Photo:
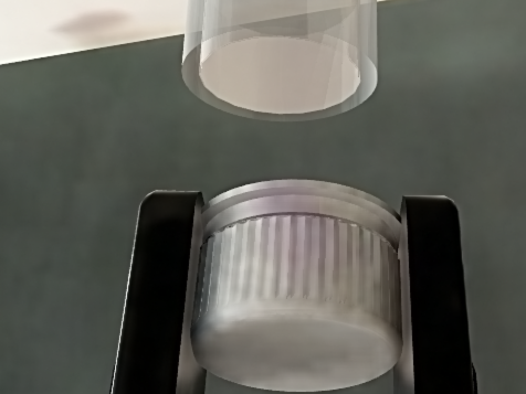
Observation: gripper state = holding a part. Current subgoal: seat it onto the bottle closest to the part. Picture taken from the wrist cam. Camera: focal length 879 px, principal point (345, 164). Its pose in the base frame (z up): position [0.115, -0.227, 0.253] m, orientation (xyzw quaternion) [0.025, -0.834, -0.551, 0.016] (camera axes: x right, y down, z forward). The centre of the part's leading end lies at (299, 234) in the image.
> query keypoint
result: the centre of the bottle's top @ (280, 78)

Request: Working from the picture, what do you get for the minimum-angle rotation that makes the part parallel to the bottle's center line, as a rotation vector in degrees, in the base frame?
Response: [-11, -1, 0]
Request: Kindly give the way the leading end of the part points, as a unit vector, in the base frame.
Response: [-0.02, 0.19, -0.98]
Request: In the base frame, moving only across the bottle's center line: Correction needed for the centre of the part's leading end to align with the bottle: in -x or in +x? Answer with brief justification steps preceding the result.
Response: Move right ≈ -3.2 mm, along [-1.00, 0.01, 0.00]
Move away from the camera ≈ 0.4 mm, along [0.01, 1.00, 0.00]
x: -3.2 × -1.0 + 0.4 × 0.01 = 3.2 mm
=> +x
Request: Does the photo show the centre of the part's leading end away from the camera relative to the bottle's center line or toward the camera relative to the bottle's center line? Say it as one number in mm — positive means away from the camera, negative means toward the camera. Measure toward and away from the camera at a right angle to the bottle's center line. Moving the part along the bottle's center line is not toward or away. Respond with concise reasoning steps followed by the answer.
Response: Leading end at (299, 234), bottle at (280, 78)
Gap along the axis ≈ 22.7 mm
Pushed straight on, it lands at (303, 78)
Its miss has a component of 1.4 px toward the camera
Scale that way ≈ 3.49 px/mm
Offset = 1.4 / 3.49 = 0.4 mm
=> -0.4
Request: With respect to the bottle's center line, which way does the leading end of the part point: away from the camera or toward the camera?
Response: away
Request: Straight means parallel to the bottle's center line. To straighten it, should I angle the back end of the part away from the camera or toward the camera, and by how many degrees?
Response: Away from the camera, 11 degrees
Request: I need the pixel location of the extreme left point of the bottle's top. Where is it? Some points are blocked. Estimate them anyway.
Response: (198, 76)
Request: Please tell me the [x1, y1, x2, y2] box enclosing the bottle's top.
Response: [199, 36, 360, 114]
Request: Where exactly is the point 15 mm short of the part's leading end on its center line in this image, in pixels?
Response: (295, 345)
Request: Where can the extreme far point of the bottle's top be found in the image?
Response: (280, 114)
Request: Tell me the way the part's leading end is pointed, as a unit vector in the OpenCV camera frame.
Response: [0.00, -0.83, 0.56]
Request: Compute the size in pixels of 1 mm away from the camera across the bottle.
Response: 3.5
